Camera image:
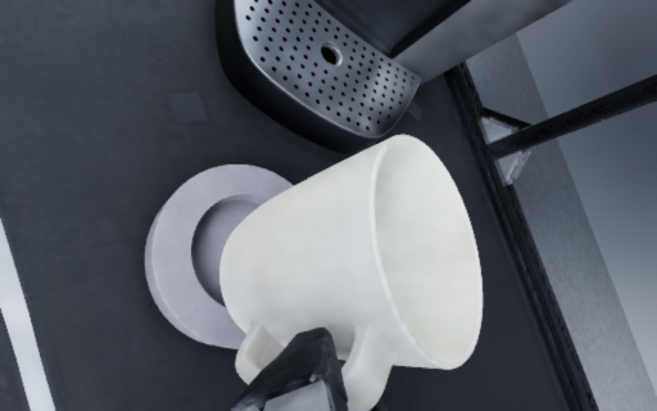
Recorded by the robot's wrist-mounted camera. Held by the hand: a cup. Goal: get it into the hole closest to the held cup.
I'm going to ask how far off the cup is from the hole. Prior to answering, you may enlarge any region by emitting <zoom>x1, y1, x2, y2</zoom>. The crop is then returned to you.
<zoom>90, 1, 500, 411</zoom>
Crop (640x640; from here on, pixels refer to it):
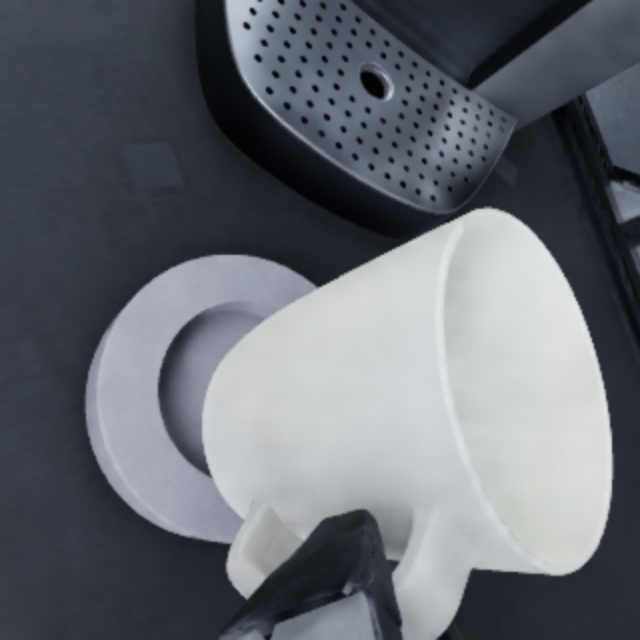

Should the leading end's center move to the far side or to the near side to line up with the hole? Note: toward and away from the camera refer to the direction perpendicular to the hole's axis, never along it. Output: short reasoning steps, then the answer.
Leading end at (282, 429), hole at (252, 390)
Gap along the axis ≈ 39.4 mm
Pushed straight in, it lands at (234, 440)
Its miss has a component of 30.5 px to the near side
Scale that way ≈ 2.55 px/mm
Offset = 30.5 / 2.55 = 12.0 mm
So: far side

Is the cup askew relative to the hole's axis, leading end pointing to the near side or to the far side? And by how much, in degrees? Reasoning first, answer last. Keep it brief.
If it were straight, the cup would be seen about 26° from end-on
It's seen about 42° from end-on
Its back end leans 42 - 26 = 16° to the far side, so its leading end points to the near side
So: near side, 16 degrees

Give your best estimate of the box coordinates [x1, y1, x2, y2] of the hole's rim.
[158, 301, 332, 486]

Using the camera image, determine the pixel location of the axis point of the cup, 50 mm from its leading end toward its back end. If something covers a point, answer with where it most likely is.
(409, 404)

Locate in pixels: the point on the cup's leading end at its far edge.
(343, 408)

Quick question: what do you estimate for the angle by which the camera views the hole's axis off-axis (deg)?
25 degrees

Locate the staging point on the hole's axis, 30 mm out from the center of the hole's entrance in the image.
(288, 377)

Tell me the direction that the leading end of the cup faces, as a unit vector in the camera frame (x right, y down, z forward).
[-0.76, 0.25, 0.61]

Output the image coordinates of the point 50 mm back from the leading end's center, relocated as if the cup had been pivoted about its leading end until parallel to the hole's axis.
(372, 410)
